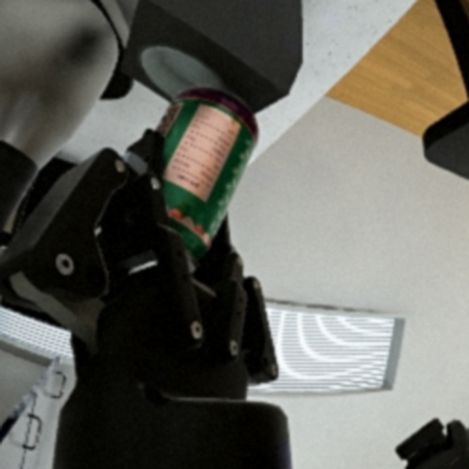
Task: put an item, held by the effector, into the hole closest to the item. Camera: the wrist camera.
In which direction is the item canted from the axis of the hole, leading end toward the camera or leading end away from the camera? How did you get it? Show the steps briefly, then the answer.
If it were straight, the item would be seen about 65° from end-on
It's seen about 52° from end-on
Its tail end leans 65 - 52 = 13° toward the camera, so its leading end points away from the camera
So: Away

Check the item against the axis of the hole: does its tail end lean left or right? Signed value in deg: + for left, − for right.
-1

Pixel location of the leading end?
(217, 115)

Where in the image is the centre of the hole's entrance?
(181, 80)

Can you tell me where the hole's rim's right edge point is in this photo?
(222, 105)

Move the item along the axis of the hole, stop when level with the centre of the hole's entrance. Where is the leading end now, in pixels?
(224, 103)
